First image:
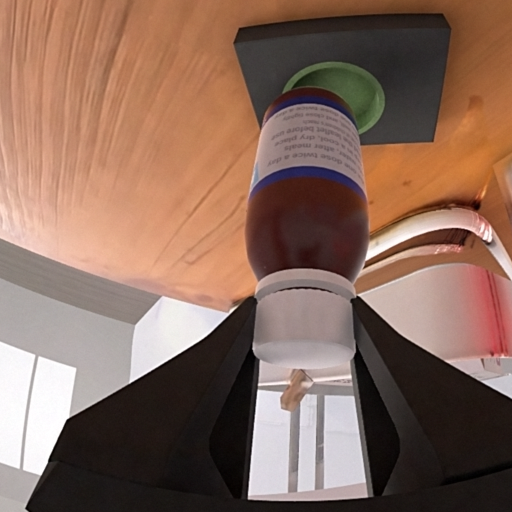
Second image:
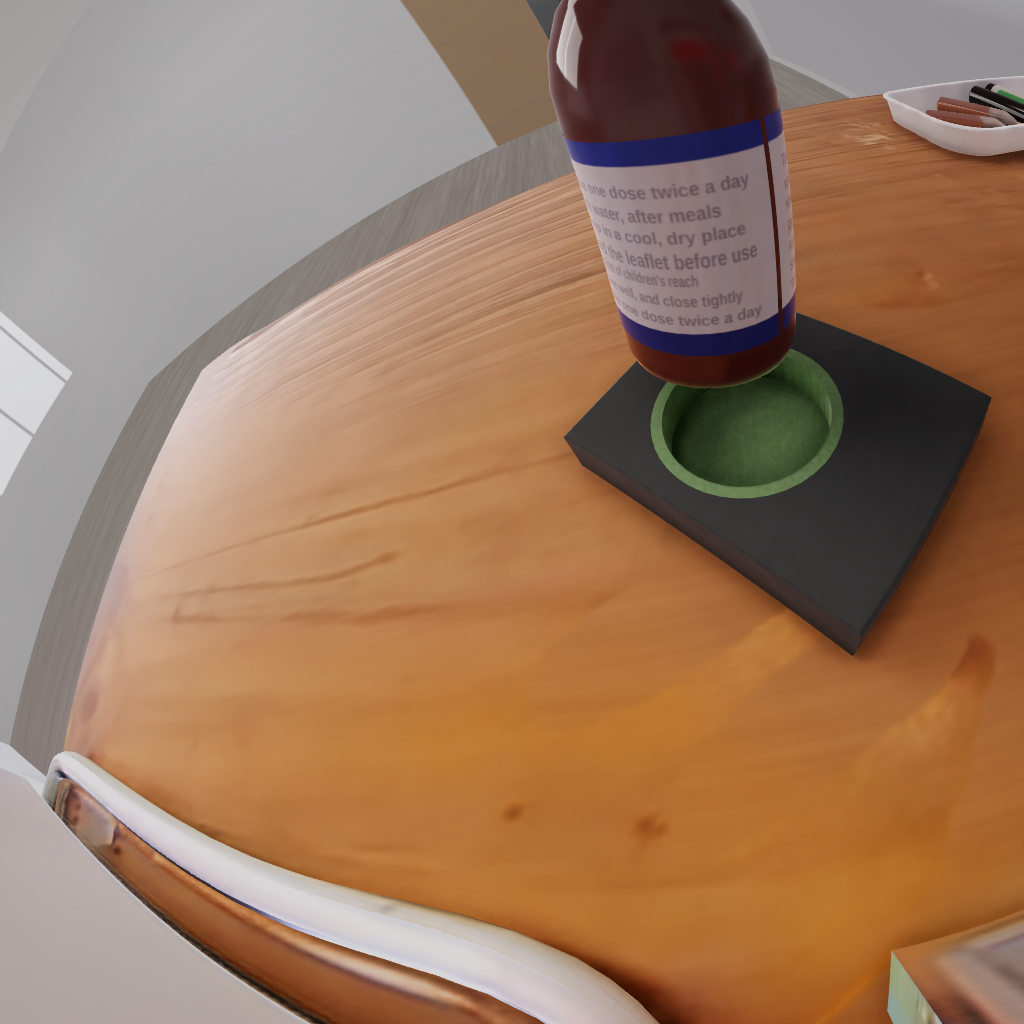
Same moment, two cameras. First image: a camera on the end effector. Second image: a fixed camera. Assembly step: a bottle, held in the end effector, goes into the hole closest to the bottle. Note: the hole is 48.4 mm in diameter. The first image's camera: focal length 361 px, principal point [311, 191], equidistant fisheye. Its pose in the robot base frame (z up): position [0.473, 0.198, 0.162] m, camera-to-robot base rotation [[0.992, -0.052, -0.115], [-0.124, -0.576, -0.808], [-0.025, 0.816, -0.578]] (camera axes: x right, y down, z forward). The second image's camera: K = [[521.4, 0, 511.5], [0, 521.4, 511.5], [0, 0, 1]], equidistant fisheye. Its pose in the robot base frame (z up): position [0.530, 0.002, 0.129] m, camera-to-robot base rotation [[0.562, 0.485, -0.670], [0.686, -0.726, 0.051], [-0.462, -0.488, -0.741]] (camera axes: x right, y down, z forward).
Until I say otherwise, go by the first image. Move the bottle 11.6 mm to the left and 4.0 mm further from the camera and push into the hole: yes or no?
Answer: No. That move goes the wrong way. Tilt the bottle's back end 8 degrees further from the camera, pivoting on its leading end. Move the bottle 11.6 mm to the right and 4.0 mm further from the camera. Then slide it straight in.
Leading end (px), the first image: [310, 122]
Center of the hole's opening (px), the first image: [333, 104]
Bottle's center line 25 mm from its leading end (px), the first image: [309, 156]
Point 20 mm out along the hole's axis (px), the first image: [333, 131]
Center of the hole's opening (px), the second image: [745, 411]
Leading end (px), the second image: [711, 338]
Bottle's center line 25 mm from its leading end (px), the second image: [699, 255]
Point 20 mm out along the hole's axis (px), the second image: [734, 360]
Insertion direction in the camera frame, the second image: [0.46, 0.49, 0.74]
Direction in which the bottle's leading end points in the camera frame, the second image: [0.34, 0.57, 0.74]
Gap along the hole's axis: 18.3 mm
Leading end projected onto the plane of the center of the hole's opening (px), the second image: [723, 384]
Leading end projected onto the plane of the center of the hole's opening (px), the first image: [311, 98]
